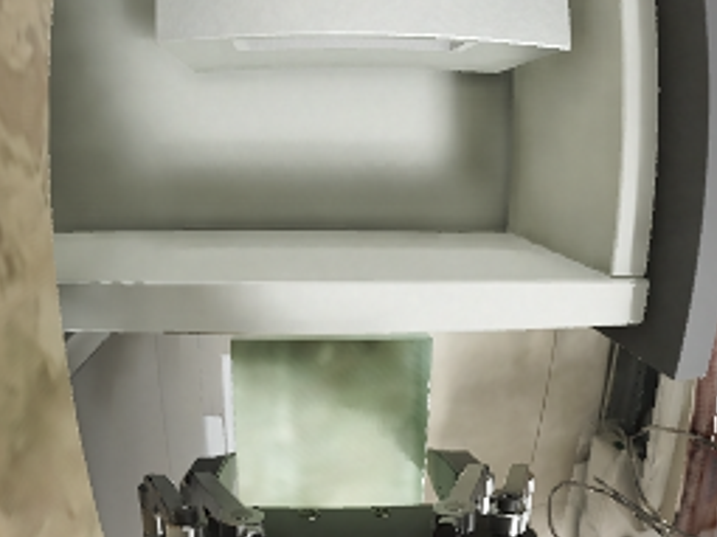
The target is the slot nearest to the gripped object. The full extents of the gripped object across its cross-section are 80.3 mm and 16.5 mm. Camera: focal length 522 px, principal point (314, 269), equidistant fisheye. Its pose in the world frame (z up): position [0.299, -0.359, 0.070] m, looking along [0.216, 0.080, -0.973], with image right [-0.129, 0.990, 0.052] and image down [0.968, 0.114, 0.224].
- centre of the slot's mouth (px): (355, 43)
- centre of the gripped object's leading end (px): (331, 334)
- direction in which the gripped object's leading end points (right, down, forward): [-0.01, -0.99, -0.11]
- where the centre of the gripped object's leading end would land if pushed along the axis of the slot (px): (325, 43)
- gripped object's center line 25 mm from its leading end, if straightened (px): (332, 389)
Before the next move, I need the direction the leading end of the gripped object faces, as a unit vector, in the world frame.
[-0.98, -0.13, -0.12]
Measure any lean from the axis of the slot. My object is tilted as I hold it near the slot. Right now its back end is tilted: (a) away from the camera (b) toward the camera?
b
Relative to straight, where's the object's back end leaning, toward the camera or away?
It's leaning toward the camera.
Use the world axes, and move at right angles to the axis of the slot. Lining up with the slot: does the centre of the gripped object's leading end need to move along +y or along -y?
+y
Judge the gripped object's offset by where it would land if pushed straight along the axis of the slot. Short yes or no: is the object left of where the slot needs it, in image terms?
Yes
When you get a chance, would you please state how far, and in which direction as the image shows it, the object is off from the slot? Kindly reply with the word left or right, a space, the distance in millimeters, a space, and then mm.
left 11.0 mm
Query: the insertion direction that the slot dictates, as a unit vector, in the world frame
[-0.99, -0.15, 0.00]
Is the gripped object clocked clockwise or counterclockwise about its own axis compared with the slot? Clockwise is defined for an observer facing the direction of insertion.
counterclockwise
